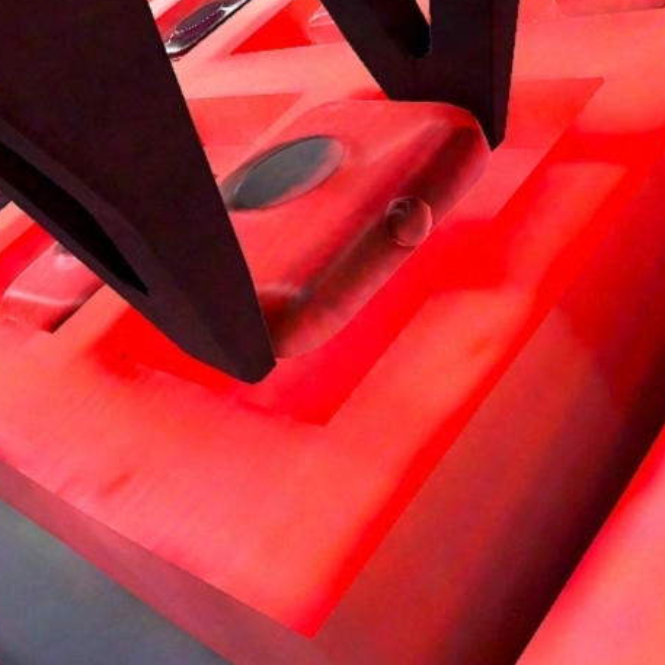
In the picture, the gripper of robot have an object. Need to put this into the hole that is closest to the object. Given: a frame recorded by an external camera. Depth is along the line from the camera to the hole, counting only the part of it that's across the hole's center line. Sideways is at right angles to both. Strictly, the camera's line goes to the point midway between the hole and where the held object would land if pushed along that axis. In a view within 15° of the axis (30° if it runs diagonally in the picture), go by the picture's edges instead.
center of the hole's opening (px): (360, 218)
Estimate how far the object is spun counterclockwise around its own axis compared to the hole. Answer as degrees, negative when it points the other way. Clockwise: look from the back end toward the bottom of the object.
1
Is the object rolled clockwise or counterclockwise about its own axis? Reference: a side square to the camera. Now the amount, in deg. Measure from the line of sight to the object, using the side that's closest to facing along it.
counterclockwise, 31°
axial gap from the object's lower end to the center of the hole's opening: 4.0 mm
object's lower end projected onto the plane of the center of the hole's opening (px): (341, 259)
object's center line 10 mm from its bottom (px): (292, 175)
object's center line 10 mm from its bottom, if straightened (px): (285, 178)
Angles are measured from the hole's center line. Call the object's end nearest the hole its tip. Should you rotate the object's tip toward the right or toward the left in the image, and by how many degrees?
Toward the right, 5°
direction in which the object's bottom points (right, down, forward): [0.38, 0.82, 0.42]
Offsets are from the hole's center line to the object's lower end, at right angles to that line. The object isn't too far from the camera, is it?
No, it isn't.
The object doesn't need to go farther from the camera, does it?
Yes, it does.
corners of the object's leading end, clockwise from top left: (137, 323), (339, 138), (514, 150), (305, 378)
